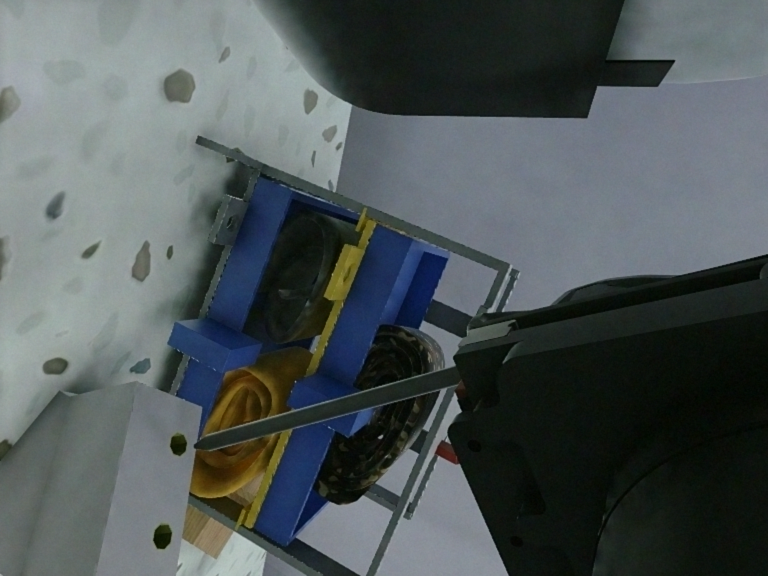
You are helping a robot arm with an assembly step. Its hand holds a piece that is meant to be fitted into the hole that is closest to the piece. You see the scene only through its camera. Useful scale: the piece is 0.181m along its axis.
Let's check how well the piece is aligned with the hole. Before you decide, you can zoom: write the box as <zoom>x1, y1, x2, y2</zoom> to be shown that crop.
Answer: <zoom>120, 380, 270, 530</zoom>
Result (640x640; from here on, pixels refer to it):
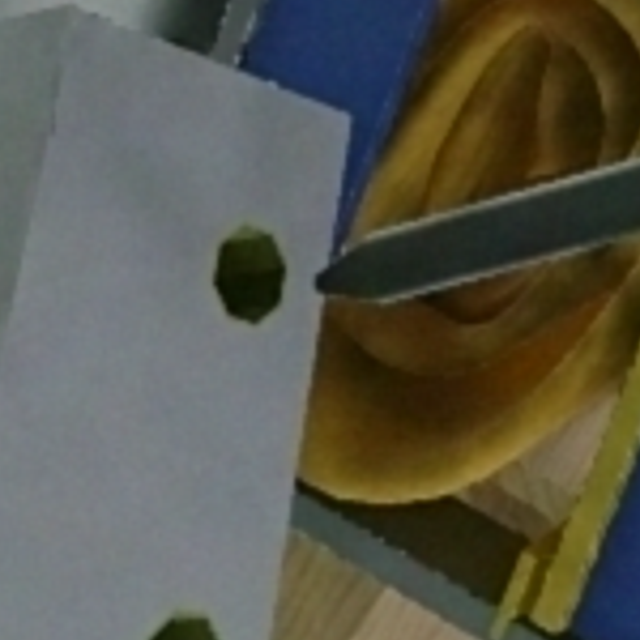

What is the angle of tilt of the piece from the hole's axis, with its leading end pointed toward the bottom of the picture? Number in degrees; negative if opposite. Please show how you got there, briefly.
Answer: Leading end at [319, 284]
30 mm back along its center line: [566, 216]
If it were straight, that would be at [571, 242]
The difference has a component of 26.6 px toward the top of the picture
At about 11.35 px/mm, that's 26.6 / 11.35 = 2.3 mm
Its tail end leans asin(2.3 / 30) = 4° that way, so its leading end points toward the bottom of the picture
Final answer: 4

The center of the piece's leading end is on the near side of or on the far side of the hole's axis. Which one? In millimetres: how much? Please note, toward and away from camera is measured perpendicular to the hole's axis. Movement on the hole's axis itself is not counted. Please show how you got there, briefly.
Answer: Leading end at [319, 284], hole at [250, 274]
Gap along the axis ≈ 12.0 mm
Pushed straight in, it lands at [226, 299]
Its miss has a component of 25.8 px to the near side
Scale that way ≈ 7.87 px/mm
Offset = 25.8 / 7.87 = 3.3 mm
Final answer: Near side, 3.3 mm
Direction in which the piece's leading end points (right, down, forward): [-0.87, 0.31, 0.38]
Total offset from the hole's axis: 3.8 mm
